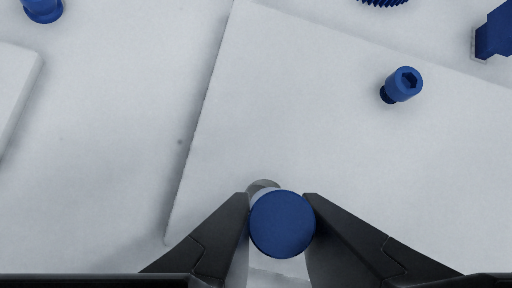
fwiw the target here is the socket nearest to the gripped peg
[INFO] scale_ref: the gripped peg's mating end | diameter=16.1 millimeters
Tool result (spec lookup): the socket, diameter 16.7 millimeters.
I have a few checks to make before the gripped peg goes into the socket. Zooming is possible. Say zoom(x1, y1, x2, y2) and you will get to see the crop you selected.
zoom(220, 88, 420, 288)
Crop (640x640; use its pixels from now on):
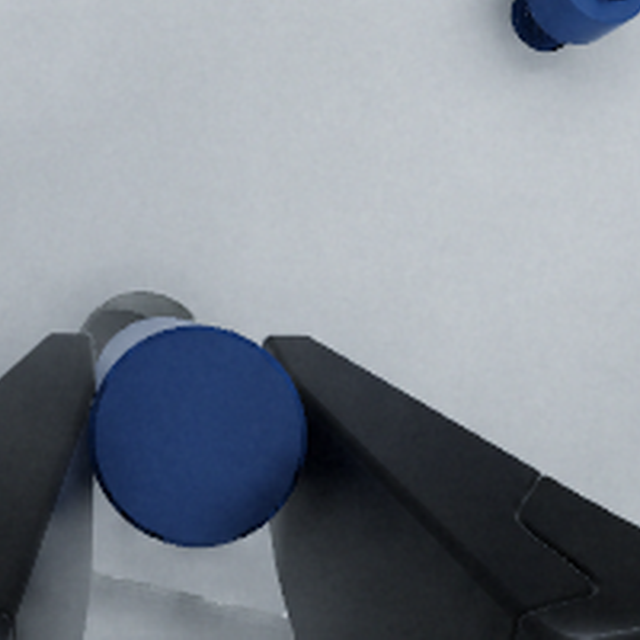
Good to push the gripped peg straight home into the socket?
Not yet. Tilt the gripped peg's back end 11.3 degrees to the right and 8.6 degrees toward the top of the picture, pivoting on its leading end. Shift the gripped peg 1.2 mm to the left and 3.2 mm toward the top of the picture. Then guide it straight in.
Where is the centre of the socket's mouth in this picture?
(143, 363)
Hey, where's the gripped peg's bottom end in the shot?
(162, 388)
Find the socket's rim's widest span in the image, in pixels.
146
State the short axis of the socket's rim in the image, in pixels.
139
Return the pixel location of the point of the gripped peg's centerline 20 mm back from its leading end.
(173, 402)
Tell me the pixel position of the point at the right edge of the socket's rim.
(213, 365)
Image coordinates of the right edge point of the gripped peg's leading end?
(233, 390)
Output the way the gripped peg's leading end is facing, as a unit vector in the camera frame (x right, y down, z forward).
[-0.01, 0.10, 0.99]
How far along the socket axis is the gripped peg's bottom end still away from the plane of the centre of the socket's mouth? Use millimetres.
Hard to tell from nearly end-on: roughly 0 to 13 mm. A side view would help.
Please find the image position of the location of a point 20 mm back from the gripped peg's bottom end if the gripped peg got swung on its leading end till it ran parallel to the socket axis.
(213, 371)
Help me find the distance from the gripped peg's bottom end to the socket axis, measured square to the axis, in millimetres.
3.4
